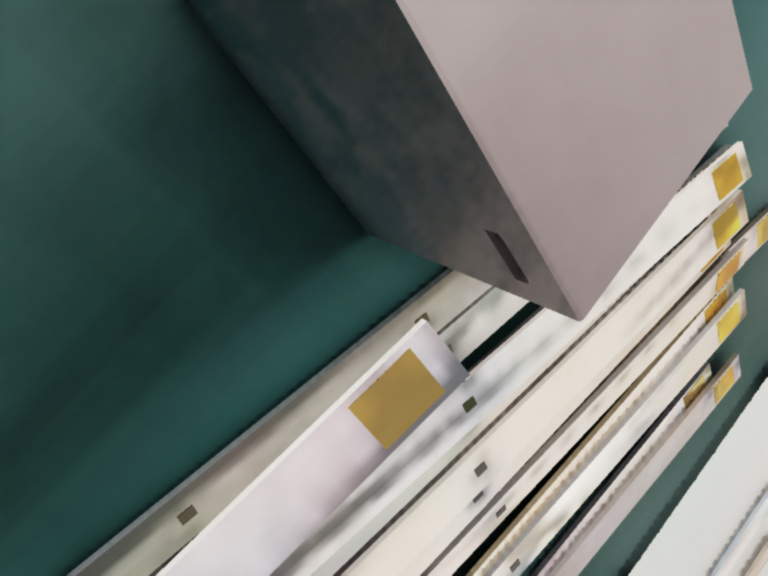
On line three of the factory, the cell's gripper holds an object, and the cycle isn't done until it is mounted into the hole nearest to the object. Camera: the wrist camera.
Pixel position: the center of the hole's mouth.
(508, 257)

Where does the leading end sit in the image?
(446, 347)

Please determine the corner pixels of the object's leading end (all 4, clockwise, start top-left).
(421, 318), (426, 320), (470, 374), (465, 371)

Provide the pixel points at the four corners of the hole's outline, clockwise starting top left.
(484, 229), (499, 234), (530, 285), (515, 279)

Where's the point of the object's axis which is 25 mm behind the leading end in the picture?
(286, 504)

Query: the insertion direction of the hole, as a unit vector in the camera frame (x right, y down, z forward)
[0.62, -0.76, 0.22]

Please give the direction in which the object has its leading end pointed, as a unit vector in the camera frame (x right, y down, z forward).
[0.72, -0.68, 0.17]

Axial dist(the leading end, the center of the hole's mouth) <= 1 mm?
No

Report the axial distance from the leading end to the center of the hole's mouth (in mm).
13.9 mm

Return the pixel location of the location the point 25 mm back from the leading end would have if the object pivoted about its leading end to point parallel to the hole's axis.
(307, 525)

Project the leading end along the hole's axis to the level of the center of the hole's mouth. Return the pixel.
(516, 256)

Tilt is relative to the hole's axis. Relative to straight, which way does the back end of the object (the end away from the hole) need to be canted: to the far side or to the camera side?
Camera side

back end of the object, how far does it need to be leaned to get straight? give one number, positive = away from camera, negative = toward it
-2°

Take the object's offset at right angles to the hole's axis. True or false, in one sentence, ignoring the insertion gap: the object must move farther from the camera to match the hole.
True, it must move farther from the camera.

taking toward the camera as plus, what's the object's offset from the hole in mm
+2.1 mm

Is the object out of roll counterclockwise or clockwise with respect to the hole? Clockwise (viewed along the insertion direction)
Counterclockwise

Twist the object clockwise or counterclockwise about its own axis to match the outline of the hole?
Clockwise

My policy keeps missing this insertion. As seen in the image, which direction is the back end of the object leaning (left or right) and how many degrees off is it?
Left, 8 degrees

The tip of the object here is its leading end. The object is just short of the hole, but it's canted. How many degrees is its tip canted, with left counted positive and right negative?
-8°
